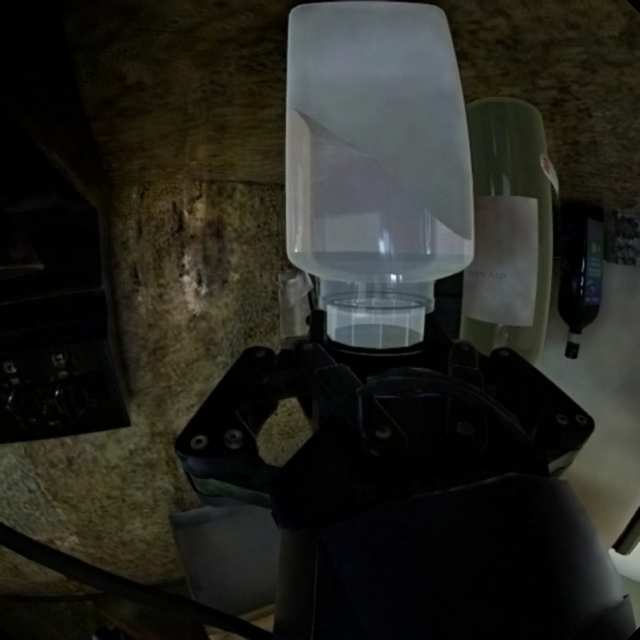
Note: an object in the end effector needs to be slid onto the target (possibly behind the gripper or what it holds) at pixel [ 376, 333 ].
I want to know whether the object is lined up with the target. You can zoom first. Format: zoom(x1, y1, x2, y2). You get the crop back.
zoom(290, 240, 460, 410)
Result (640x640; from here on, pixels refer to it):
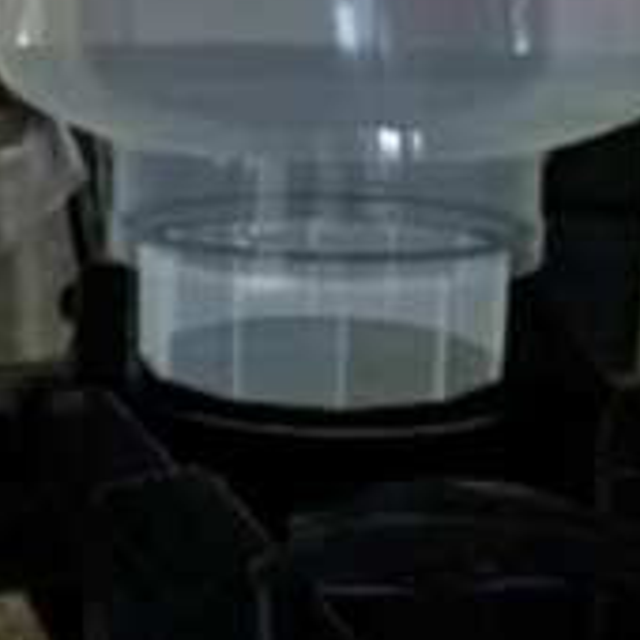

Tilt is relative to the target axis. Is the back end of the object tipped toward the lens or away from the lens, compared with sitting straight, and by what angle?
Toward the lens, 5°

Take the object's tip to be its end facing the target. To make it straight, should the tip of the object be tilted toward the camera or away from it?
The tip should be tilted 5° toward the camera.
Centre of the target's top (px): (323, 353)
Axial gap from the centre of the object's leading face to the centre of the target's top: 4.4 mm
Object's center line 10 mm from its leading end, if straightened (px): (325, 455)
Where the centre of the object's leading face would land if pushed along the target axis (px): (329, 353)
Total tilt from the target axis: 5 degrees
